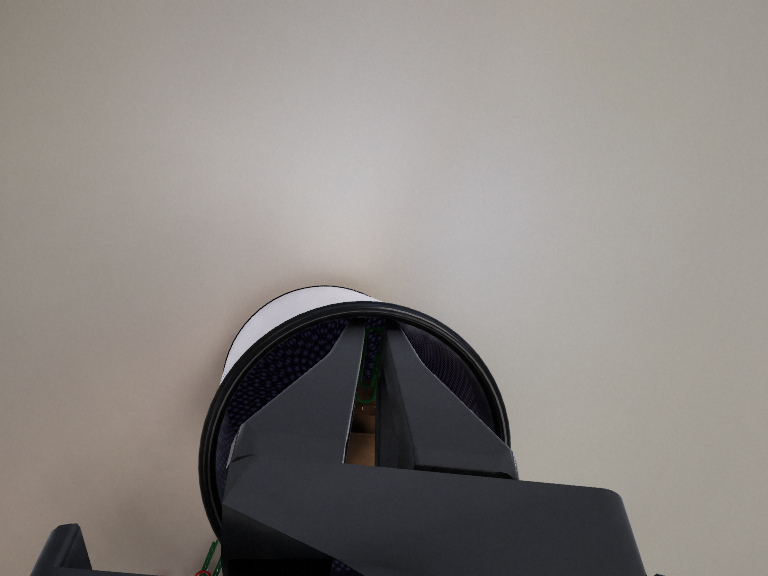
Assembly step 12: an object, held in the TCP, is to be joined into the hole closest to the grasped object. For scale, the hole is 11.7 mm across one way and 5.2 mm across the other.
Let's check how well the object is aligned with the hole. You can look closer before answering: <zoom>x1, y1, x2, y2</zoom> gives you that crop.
<zoom>310, 310, 430, 430</zoom>
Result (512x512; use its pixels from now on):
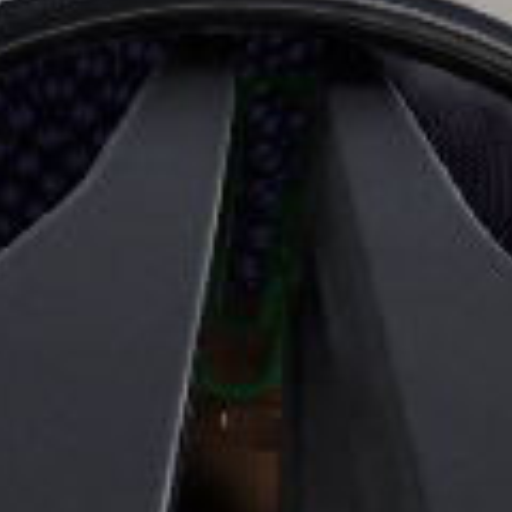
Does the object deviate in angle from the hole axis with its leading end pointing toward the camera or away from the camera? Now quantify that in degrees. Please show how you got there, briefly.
Leading end at [228, 398]
20 mm back along its center line: [259, 161]
If it were straight, that would be at [253, 159]
The difference has a component of 1.4 px toward the camera
At about 6.84 px/mm, that's 1.4 / 6.84 = 0.2 mm
Its tail end leans asin(0.2 / 20) = 1° that way, so its leading end points away from the camera
=> away, 1°
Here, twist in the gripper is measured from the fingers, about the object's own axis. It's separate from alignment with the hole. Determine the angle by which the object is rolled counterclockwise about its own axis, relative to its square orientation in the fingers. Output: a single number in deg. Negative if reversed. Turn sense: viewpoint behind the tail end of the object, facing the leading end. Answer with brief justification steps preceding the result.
Across its leading end, its midline runs from [189, 392] to [267, 404]
Square in the fingers, that would run from [189, 394] to [267, 402]
So it's rolled about 6° clockwise
=> -6
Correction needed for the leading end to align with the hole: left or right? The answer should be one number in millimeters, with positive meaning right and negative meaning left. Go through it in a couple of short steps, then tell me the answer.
Leading end at [228, 398], hole at [298, 432]
Gap along the axis ≈ 2.4 mm
Pushed straight in, it lands at [225, 425]
Its miss has a component of 73.4 px left
Scale that way ≈ 13.56 px/mm
Offset = 73.4 / 13.56 = 5.4 mm
=> 5.4
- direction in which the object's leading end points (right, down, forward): [-0.12, 0.91, 0.40]
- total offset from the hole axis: 5.4 mm
